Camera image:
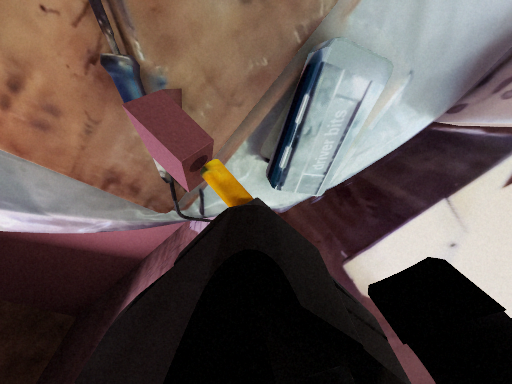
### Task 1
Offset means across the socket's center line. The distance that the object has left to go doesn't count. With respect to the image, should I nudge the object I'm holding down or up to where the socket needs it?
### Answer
down

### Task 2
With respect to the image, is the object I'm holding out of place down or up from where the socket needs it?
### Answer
up

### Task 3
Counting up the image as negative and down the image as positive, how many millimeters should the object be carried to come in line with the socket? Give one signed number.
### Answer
+4.3 mm

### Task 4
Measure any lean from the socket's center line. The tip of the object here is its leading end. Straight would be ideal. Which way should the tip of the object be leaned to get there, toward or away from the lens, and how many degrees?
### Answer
Toward the lens, 4°

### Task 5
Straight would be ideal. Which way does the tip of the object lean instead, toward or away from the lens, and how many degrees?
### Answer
Away from the lens, 4°

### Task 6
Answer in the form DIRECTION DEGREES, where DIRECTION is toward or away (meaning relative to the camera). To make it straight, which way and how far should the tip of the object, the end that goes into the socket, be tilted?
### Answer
toward 4

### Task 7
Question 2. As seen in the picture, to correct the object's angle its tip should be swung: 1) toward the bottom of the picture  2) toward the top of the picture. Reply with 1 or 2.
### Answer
1

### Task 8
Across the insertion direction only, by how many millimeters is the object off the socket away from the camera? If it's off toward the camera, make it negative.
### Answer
-7.8 mm
